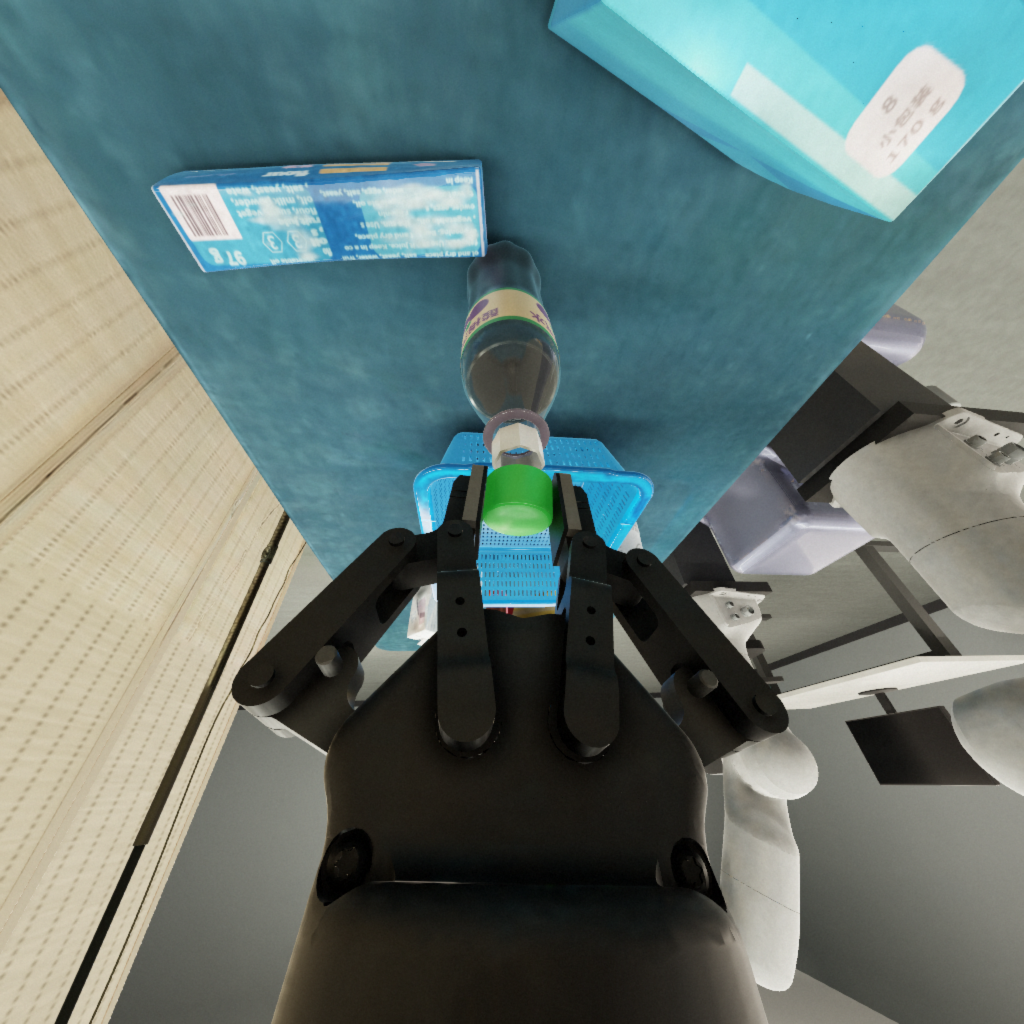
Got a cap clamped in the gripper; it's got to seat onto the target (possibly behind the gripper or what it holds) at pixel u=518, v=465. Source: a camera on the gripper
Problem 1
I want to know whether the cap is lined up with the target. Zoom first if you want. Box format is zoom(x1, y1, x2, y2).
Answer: zoom(440, 420, 580, 560)
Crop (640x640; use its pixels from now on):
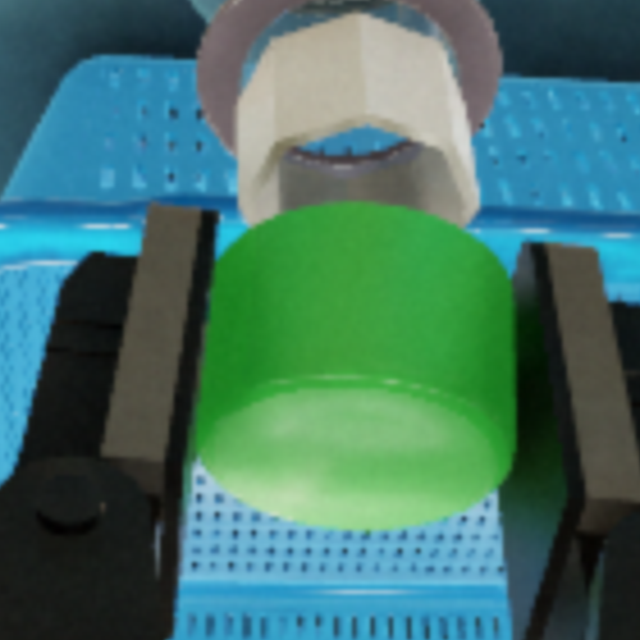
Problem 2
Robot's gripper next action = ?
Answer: Tilt the cap's back end 6° to the right and 6° nearer to the camera, pivoting on its leading end. Move the cap 1.7 mm nearer to the camera. Then push it straight on.
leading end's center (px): [361, 299]
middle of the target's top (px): [359, 206]
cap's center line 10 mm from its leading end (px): [357, 383]
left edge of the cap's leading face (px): [211, 299]
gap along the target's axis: 11.5 mm
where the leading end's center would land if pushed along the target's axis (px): [354, 219]
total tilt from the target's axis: 9°
